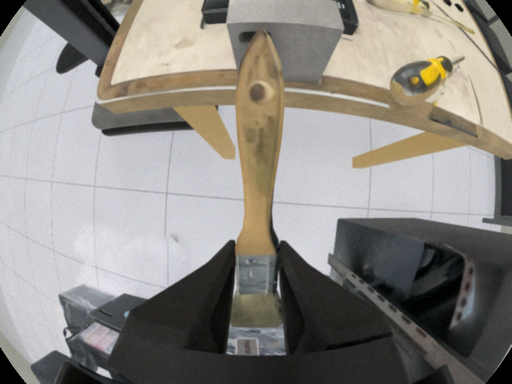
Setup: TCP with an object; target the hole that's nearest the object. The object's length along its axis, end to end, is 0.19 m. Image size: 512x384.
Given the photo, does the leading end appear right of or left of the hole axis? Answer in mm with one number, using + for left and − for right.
-3.0
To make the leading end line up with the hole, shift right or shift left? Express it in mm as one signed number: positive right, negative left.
-3.0
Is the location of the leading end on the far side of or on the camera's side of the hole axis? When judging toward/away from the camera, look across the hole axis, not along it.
camera's side
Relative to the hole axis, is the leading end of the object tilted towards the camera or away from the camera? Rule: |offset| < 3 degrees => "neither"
towards
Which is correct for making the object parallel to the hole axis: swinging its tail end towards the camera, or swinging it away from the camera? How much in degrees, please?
towards, 18 degrees
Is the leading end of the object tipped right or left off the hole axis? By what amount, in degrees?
0 degrees
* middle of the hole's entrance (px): (255,37)
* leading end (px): (261,30)
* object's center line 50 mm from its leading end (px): (260,129)
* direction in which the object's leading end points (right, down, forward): [0.01, -0.95, -0.31]
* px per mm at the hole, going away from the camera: 1.2
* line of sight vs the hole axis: 47 degrees
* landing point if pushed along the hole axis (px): (261,27)
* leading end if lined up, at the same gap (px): (254,40)
